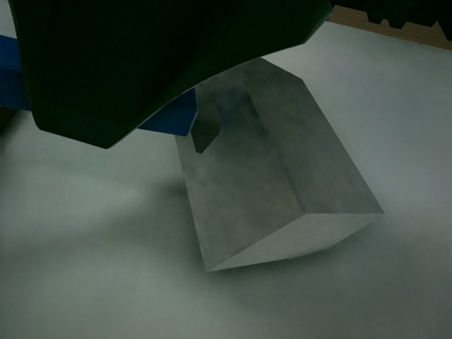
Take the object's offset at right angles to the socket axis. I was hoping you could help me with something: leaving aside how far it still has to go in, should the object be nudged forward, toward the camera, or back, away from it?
forward
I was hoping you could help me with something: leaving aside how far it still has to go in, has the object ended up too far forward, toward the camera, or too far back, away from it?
back
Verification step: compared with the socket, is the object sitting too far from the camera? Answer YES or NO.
YES
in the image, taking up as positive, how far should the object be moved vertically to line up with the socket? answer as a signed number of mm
-3.8 mm
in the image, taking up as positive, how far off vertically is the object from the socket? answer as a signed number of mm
+3.8 mm
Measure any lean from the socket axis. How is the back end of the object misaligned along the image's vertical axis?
Tilted down
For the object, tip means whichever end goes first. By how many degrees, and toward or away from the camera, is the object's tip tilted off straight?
15 degrees, toward the camera.
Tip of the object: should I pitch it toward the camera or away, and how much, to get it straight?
Away, 15°
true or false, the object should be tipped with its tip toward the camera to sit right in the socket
false
